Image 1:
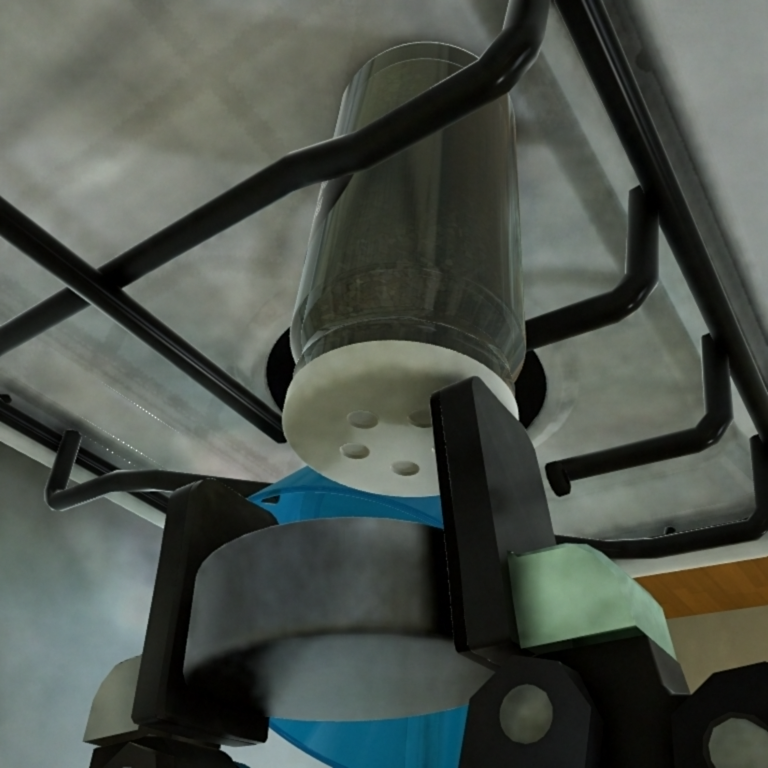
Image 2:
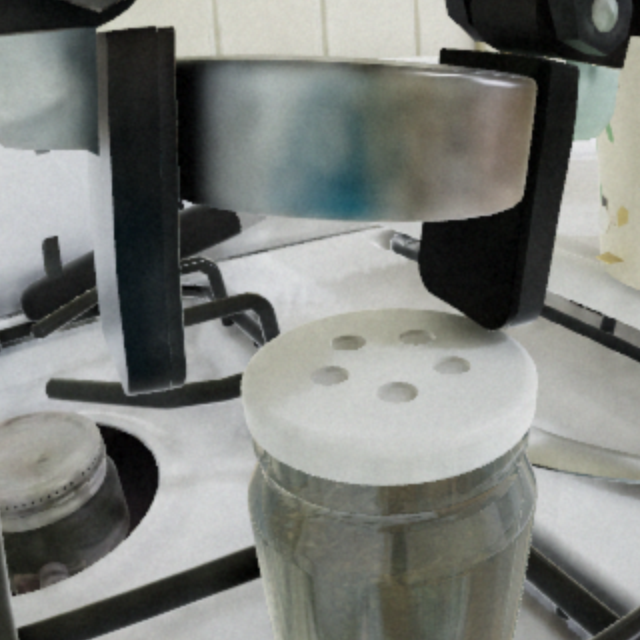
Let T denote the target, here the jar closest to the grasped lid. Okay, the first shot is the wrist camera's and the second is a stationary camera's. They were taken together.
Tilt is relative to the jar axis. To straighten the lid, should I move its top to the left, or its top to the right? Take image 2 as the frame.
Top to the left

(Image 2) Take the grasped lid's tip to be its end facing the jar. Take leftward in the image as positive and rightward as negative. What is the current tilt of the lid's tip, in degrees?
6°

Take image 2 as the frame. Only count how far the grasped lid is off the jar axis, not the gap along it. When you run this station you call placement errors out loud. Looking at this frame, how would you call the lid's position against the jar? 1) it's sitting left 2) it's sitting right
1

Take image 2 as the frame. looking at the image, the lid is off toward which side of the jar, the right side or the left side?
the left side

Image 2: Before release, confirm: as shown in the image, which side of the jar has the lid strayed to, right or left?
Left
